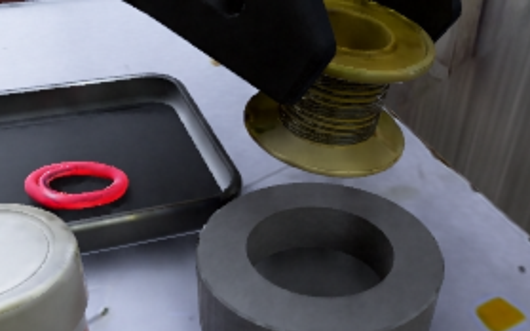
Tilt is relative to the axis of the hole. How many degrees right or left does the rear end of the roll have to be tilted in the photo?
8° left.

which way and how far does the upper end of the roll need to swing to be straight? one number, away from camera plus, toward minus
+3°

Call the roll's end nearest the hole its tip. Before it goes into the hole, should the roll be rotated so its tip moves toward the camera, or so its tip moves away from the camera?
It should be rotated so its tip moves toward the camera.

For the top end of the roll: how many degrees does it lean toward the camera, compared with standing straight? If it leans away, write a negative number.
+3°

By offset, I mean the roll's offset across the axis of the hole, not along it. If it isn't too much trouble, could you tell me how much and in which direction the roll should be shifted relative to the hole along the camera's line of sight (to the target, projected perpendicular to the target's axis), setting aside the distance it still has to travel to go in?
2.3 mm toward the camera

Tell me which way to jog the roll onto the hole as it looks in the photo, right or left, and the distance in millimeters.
Right, 1.7 millimeters
